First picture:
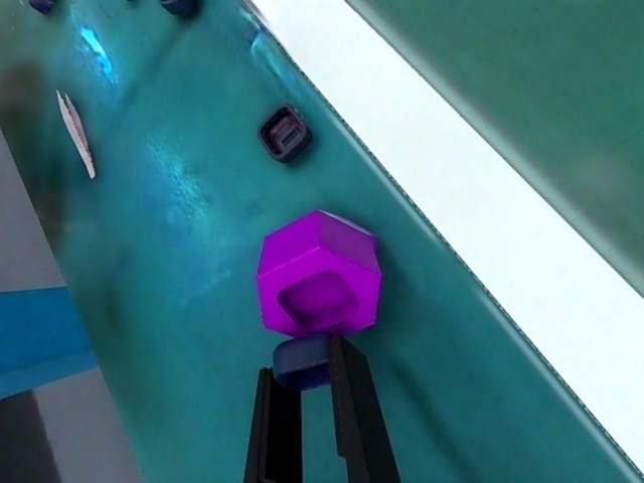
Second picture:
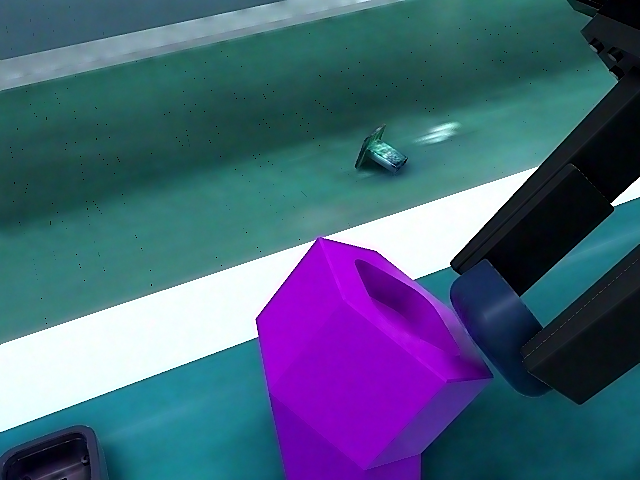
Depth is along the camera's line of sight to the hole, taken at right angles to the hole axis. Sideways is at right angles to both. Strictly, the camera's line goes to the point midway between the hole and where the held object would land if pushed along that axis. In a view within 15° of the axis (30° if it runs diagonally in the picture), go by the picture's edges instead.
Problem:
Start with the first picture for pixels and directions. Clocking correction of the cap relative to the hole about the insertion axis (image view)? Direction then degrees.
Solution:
CCW 14.2 deg
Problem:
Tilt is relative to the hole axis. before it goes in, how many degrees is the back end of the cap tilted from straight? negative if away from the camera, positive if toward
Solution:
-14.1°
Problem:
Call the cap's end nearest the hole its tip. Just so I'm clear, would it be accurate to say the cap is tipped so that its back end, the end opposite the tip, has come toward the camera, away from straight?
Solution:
No
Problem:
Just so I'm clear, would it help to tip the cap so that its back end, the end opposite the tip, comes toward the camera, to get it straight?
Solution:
Yes
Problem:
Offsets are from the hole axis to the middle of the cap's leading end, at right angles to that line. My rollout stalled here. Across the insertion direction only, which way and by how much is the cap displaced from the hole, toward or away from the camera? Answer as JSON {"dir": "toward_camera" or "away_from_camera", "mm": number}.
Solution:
{"dir": "away_from_camera", "mm": 21.4}
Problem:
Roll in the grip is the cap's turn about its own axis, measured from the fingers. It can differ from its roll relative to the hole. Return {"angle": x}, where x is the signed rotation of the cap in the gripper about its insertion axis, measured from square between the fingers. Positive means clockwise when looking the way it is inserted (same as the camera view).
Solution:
{"angle": 19.3}
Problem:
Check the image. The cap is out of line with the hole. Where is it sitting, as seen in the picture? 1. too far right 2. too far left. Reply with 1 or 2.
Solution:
2
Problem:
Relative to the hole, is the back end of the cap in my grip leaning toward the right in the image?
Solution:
Yes
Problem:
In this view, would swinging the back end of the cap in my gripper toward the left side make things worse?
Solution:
No
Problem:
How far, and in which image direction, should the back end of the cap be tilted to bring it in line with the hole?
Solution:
7.8° to the left
